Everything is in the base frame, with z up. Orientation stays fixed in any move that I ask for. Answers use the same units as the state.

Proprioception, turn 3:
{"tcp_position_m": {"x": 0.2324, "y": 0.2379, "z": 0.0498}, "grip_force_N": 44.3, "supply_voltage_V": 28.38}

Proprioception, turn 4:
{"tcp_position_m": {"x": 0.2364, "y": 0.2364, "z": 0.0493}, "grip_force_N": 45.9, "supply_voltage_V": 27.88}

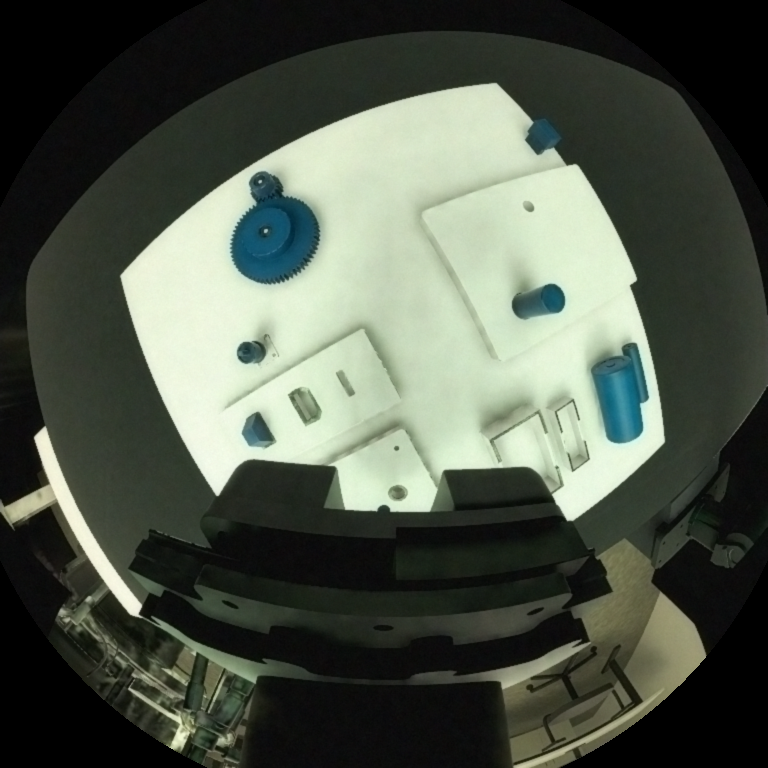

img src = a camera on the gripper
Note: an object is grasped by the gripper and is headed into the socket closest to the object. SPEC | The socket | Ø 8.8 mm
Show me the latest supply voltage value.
27.88 V

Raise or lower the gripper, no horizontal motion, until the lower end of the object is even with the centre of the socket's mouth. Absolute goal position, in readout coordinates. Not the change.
{"x": 0.2364, "y": 0.2364, "z": 0.0319}

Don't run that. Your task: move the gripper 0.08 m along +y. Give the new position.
{"x": 0.2364, "y": 0.3164, "z": 0.0493}

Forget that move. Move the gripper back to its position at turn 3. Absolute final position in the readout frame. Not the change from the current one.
{"x": 0.2324, "y": 0.2379, "z": 0.0498}
